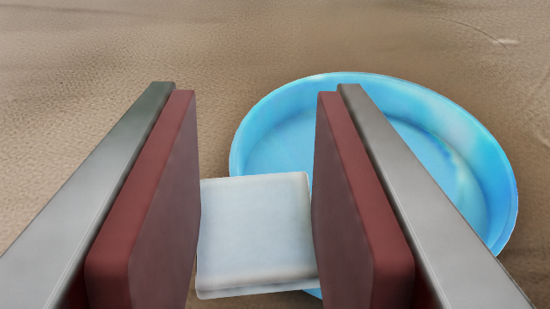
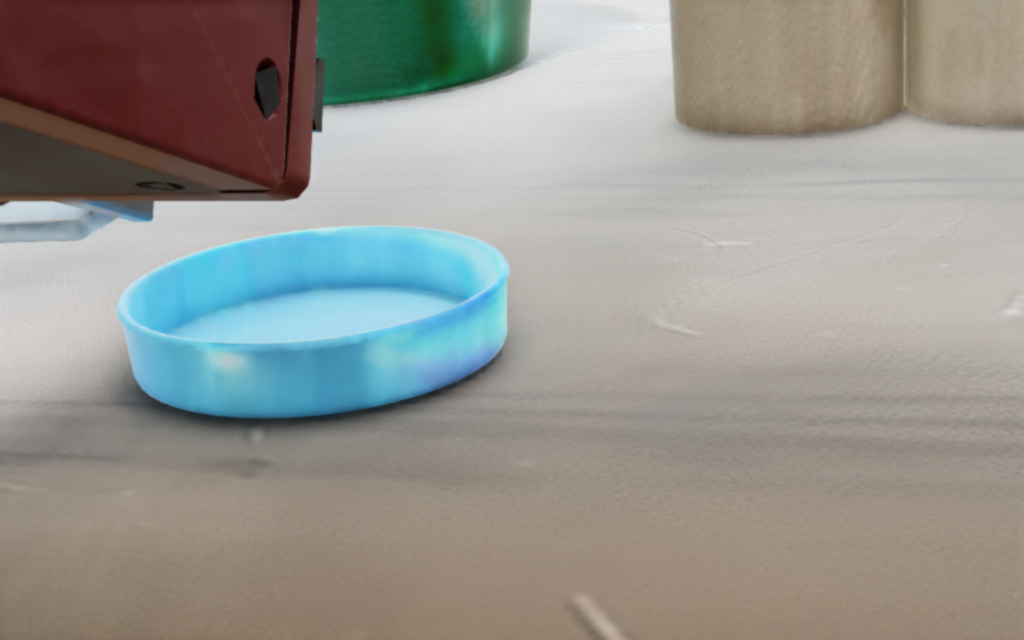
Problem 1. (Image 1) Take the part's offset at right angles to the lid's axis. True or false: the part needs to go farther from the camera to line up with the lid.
True

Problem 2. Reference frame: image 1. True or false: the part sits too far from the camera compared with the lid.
False

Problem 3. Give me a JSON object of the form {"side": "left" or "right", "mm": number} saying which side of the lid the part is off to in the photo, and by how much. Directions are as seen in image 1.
{"side": "left", "mm": 19.6}

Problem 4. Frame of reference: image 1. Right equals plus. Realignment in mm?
19.6 mm

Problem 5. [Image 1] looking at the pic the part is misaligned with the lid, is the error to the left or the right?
to the left

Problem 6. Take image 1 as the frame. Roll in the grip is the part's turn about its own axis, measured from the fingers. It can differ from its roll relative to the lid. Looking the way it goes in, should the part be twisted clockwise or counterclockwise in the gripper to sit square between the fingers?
It should be twisted clockwise in the gripper.

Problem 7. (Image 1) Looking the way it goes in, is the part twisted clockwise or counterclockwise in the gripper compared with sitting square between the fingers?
It's twisted counterclockwise in the gripper.
